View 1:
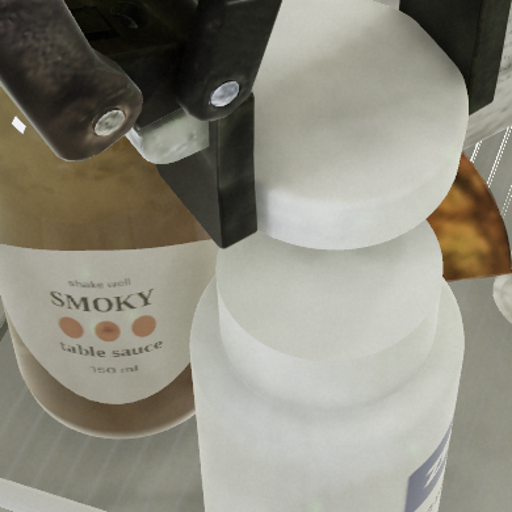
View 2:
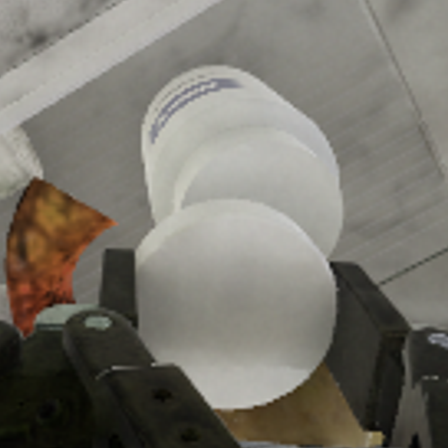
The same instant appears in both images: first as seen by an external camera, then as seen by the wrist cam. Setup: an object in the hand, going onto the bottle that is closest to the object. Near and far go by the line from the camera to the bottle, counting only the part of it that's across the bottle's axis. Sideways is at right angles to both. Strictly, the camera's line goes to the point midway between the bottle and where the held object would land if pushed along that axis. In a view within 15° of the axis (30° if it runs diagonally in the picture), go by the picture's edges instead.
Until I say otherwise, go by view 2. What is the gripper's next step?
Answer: Swing the object's tail end 4° away from the camera, pivoting on its leading end. Move the object 15 mm right and 8 mm towards the camera. Then slide it straight on.
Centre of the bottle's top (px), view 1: (330, 263)
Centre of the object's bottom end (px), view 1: (330, 139)
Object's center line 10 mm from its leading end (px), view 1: (333, 106)
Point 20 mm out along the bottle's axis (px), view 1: (331, 196)
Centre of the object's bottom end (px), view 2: (223, 294)
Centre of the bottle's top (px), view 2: (261, 221)
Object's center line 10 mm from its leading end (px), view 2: (230, 310)
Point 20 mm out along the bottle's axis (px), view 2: (278, 250)
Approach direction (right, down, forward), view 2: [-0.01, -0.35, 0.94]
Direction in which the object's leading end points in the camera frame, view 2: [-0.01, -0.28, 0.96]
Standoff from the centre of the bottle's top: 14 mm
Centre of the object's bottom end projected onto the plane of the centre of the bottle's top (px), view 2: (215, 270)
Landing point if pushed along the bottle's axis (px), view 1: (329, 188)
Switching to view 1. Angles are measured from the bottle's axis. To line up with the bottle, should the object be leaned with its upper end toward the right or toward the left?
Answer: Its upper end should be leaned toward the left.
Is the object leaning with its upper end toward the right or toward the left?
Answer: Its upper end is leaning toward the right.
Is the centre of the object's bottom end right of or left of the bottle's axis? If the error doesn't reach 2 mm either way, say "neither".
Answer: neither
